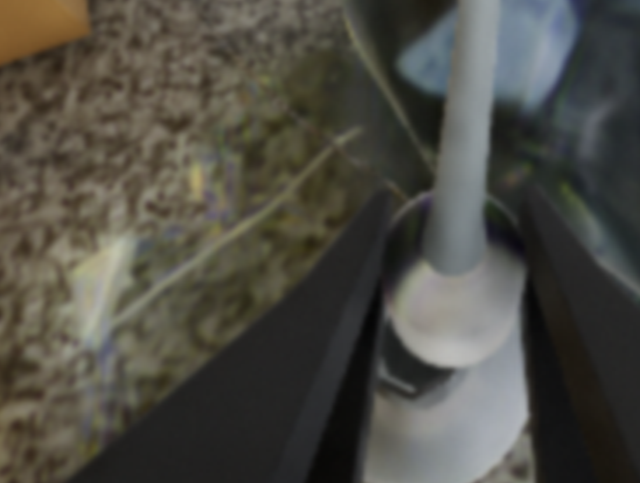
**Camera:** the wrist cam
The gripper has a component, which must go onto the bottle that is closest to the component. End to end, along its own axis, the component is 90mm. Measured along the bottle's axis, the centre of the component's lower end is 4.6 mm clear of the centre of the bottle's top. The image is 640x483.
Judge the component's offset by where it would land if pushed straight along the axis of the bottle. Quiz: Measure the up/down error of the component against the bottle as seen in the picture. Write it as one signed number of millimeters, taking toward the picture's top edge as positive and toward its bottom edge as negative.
+7.3 mm
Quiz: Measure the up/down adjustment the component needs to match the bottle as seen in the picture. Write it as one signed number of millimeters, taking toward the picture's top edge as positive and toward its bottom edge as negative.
-7.3 mm
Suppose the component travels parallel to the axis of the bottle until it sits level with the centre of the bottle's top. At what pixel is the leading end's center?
(453, 295)
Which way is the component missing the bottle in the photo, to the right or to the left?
It's missing it to the right.
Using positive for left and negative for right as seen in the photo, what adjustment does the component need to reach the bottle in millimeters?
+7.8 mm
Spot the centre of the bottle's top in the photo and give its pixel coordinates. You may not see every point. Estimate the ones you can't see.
(412, 338)
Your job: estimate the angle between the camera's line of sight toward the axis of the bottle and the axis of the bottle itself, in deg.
5°
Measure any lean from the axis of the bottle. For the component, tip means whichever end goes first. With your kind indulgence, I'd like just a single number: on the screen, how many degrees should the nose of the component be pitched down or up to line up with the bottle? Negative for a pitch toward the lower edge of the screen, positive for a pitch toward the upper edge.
+11°
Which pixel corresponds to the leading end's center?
(453, 292)
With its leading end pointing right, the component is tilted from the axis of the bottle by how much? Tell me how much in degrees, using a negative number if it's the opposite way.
0
